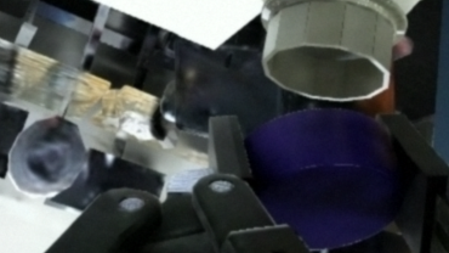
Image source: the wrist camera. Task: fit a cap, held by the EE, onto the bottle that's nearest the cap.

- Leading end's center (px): (310, 156)
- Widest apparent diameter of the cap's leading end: 158 px
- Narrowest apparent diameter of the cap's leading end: 90 px
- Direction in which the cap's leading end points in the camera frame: [0.01, -0.71, 0.70]
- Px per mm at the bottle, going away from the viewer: 1.6
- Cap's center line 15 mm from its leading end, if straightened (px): (302, 212)
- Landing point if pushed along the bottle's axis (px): (322, 74)

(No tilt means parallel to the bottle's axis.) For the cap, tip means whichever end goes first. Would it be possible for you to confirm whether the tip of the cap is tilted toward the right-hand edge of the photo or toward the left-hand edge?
It is tilted toward the left-hand edge.

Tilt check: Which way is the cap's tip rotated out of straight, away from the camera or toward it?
The tip is rotated 18° away from the camera.

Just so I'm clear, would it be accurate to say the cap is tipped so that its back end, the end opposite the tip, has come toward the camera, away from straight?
Yes
